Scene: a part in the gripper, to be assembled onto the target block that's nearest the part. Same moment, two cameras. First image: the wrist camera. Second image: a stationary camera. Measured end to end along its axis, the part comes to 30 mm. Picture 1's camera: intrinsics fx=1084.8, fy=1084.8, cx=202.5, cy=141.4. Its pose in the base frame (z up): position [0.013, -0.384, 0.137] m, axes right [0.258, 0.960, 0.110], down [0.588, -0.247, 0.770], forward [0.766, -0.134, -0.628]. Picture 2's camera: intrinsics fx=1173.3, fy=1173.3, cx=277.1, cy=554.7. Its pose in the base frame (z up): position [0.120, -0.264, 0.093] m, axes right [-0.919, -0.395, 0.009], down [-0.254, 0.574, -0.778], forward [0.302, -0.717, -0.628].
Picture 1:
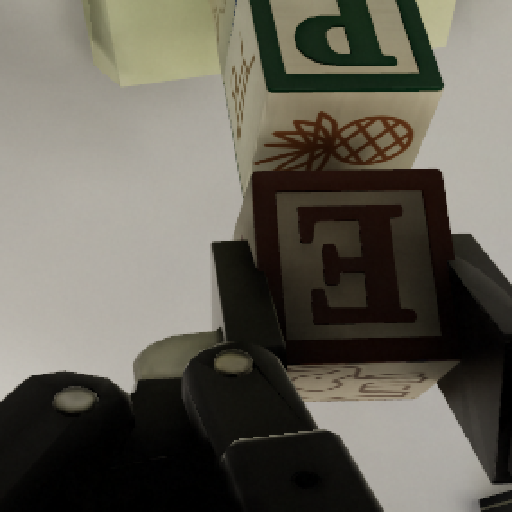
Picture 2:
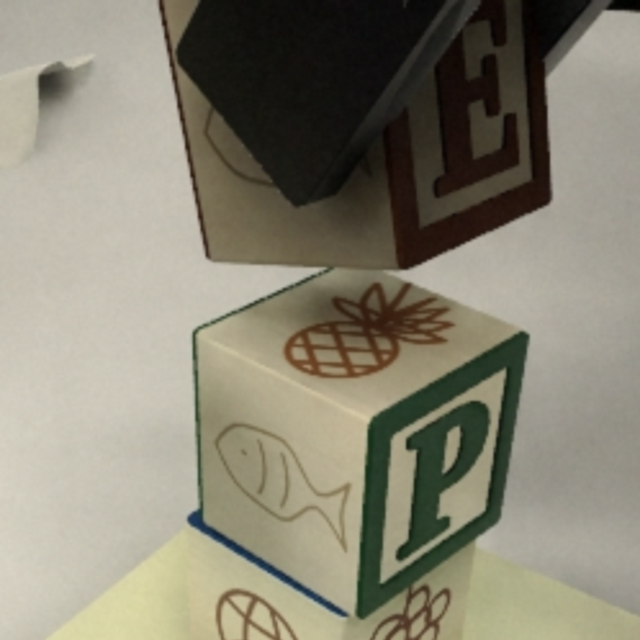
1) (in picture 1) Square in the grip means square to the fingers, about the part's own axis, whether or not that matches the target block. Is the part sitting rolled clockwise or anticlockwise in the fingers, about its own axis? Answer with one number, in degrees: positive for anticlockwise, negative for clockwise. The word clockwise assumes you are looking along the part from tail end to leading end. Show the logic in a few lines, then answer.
Across its leading end, its midline runs from (240, 204) to (418, 202)
Square in the fingers, that would run from (240, 206) to (419, 200)
So it's rolled about 2° clockwise
Final answer: -2
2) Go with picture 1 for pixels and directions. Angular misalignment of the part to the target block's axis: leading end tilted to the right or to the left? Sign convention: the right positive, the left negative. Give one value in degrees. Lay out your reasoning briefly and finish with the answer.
Leading end at (329, 203)
20 mm back along its center line: (341, 323)
If it were straight, that would be at (354, 309)
The difference has a component of 15.7 px to the left
At about 6.51 px/mm, that's 15.7 / 6.51 = 2.4 mm
Its tail end leans asin(2.4 / 20) = 7° that way, so its leading end points to the right
Final answer: +7
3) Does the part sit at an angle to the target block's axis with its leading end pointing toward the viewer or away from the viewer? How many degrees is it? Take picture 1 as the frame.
14° toward
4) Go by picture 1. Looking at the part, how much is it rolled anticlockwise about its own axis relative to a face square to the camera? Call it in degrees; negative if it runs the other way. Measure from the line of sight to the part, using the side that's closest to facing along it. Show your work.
Across its leading end, its midline runs from (240, 204) to (418, 202)
Square to the camera, that would run from (240, 211) to (421, 195)
So it's rolled about 12° clockwise
Final answer: -12
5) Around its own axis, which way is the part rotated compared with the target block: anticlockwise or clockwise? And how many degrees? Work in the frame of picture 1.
3° anticlockwise
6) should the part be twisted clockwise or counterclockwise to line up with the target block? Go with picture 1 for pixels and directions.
clockwise
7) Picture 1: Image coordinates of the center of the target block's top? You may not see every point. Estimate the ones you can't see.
(339, 147)
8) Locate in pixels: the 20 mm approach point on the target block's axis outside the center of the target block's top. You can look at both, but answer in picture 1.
(363, 245)
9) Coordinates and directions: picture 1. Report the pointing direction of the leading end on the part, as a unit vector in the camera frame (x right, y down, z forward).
[-0.04, -0.91, 0.41]
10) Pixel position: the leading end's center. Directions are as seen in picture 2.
(378, 234)
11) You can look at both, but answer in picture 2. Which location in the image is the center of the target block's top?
(361, 329)
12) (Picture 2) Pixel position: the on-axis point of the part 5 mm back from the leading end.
(373, 190)
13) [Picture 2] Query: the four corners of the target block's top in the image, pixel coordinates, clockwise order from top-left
(188, 328), (351, 255), (533, 330), (374, 422)
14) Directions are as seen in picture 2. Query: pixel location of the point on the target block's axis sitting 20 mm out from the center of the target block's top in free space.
(371, 168)
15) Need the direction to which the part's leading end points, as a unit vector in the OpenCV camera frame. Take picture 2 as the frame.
[0.16, 0.88, 0.44]
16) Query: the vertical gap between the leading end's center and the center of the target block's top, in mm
10.9
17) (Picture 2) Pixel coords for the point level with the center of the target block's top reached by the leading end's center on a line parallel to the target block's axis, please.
(373, 317)
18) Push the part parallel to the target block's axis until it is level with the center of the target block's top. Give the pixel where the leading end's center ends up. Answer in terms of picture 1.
(318, 152)
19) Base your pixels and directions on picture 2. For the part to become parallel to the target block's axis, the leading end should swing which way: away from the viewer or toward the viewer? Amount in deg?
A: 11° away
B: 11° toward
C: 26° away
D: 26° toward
A
